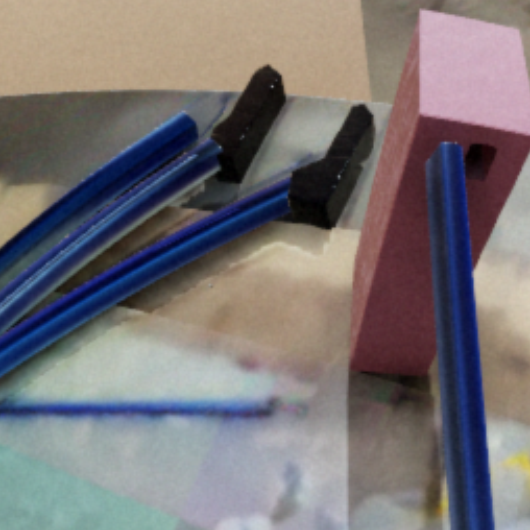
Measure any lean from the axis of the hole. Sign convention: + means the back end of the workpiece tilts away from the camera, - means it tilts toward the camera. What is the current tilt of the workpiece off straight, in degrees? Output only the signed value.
+14
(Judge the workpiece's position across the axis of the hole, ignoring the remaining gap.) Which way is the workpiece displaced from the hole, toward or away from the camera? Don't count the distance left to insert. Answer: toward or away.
toward
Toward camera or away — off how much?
7 mm toward the camera.
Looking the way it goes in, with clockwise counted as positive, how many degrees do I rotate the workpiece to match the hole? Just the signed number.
-9
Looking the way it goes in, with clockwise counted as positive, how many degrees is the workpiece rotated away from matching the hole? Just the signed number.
+9
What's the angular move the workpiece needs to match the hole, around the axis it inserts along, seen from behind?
9 degrees counterclockwise
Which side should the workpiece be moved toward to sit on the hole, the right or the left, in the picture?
right
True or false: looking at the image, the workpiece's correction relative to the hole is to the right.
True
